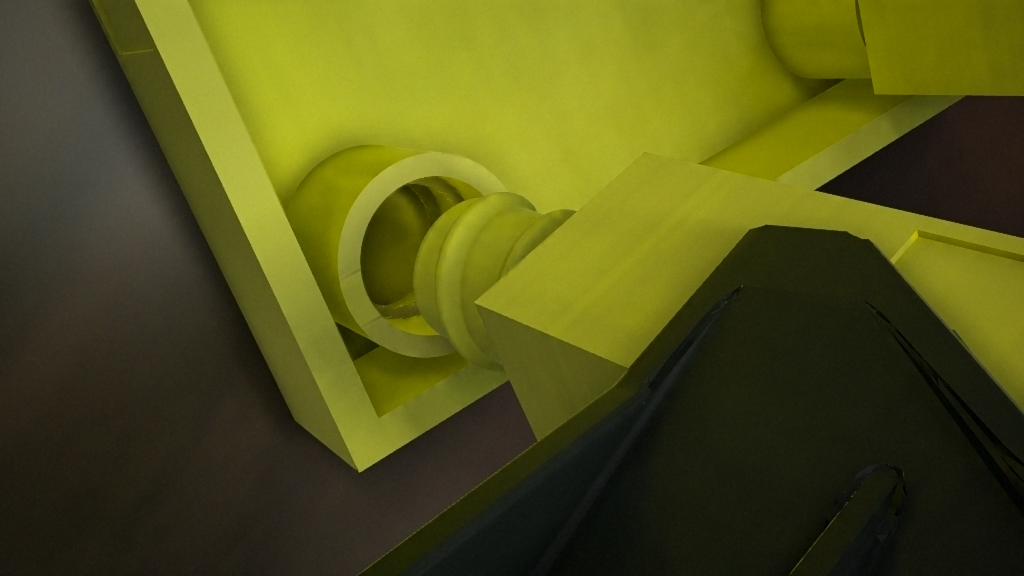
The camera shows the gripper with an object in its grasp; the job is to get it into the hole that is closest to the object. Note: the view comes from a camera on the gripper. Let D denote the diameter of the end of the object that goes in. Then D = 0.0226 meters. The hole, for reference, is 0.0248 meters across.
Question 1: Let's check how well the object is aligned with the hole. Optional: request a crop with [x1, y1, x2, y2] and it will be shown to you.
[280, 0, 770, 490]
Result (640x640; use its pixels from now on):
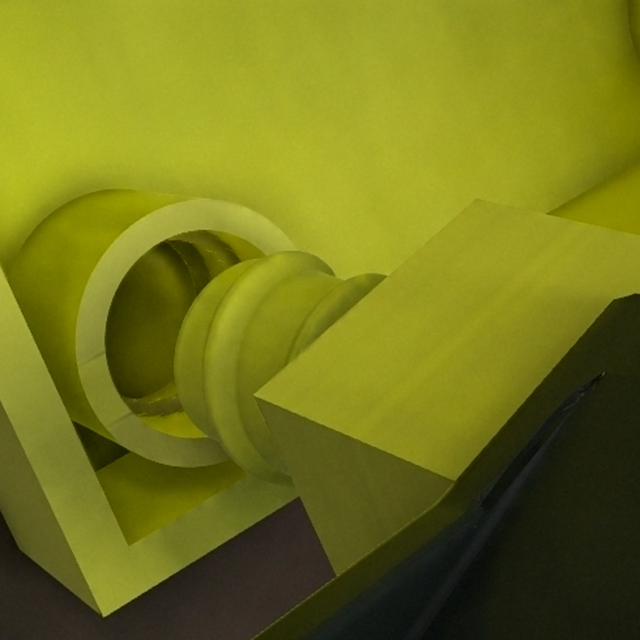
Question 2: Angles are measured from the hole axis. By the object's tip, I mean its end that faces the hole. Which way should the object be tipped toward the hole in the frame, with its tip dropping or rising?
dropping
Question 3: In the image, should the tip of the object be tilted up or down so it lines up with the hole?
down
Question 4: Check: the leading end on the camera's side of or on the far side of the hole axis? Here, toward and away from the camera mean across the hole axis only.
camera's side
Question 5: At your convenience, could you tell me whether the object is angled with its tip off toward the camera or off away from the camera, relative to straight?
Toward
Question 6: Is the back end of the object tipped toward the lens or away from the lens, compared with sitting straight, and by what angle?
Away from the lens, 13°
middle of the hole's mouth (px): (202, 334)
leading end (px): (248, 349)
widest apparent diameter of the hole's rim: 210 px
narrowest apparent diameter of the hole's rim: 186 px
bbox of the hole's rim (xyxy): [106, 230, 292, 438]
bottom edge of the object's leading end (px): (216, 441)
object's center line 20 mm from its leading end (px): (378, 400)
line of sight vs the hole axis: 27°
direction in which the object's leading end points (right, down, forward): [-0.66, -0.26, 0.71]
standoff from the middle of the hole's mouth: 1.7 cm
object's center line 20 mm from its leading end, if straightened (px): (346, 380)
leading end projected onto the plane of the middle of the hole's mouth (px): (182, 329)
